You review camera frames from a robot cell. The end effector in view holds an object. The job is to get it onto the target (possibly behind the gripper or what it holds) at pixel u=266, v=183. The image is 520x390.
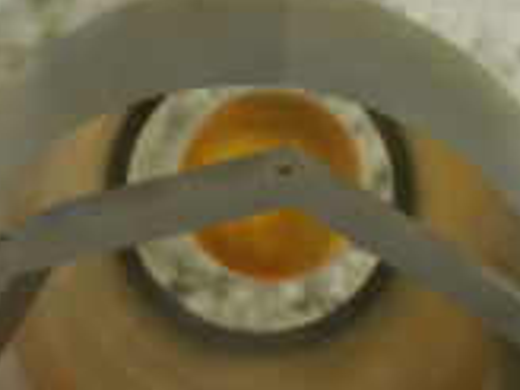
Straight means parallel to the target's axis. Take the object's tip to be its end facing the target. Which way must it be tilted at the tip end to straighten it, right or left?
right
